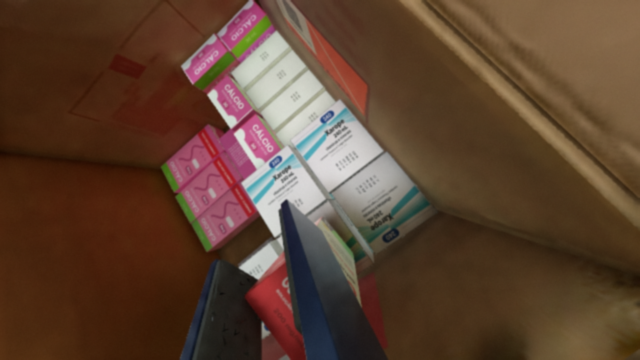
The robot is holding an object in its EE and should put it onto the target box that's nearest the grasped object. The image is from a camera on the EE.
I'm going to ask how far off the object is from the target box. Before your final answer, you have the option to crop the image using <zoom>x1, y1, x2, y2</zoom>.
<zoom>220, 130, 450, 360</zoom>
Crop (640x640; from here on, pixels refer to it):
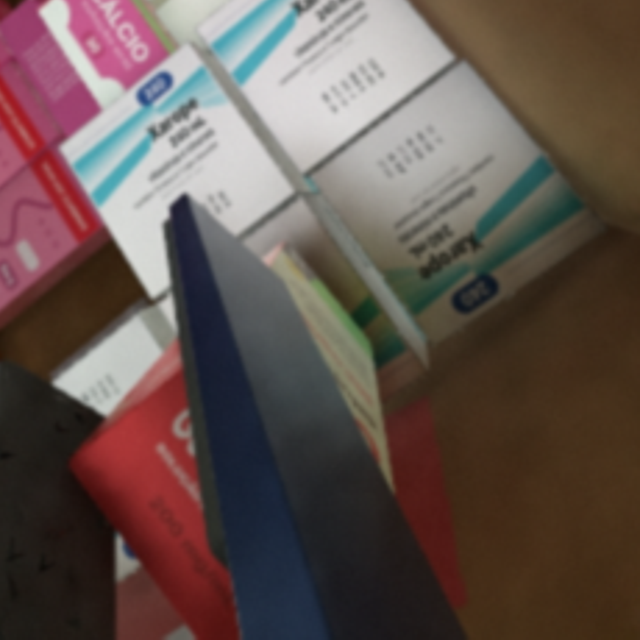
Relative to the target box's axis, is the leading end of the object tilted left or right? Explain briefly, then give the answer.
Leading end at [285, 324]
10 mm back along its center line: [282, 334]
If it were straight, that would be at [278, 332]
The difference has a component of 4.3 px right
At about 3.44 px/mm, that's 4.3 / 3.44 = 1.2 mm
Its tail end leans asin(1.2 / 10) = 7° that way, so its leading end points left
=> left
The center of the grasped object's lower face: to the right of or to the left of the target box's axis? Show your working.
Leading end at [285, 324], target box at [284, 336]
Gap along the axis ≈ 6.8 mm
Pushed straight on, it lands at [290, 319]
Its miss has a component of 6.4 px right
Scale that way ≈ 3.13 px/mm
Offset = 6.4 / 3.13 = 2.0 mm
=> right
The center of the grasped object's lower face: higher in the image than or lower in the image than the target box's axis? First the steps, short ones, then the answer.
Leading end at [285, 324], target box at [284, 336]
Gap along the axis ≈ 6.8 mm
Pushed straight on, it lands at [290, 319]
Its miss has a component of 17.2 px toward the top of the picture
Scale that way ≈ 3.28 px/mm
Offset = 17.2 / 3.28 = 5.2 mm
=> higher
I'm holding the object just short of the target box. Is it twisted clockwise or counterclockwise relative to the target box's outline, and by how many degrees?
Counterclockwise, 3 degrees.
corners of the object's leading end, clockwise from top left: [203, 306], [286, 238], [370, 342], [285, 410]
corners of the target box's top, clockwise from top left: [155, 303], [302, 193], [430, 373], [265, 483]
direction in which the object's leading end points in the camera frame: [0.11, 0.03, 0.99]
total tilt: 8 deg
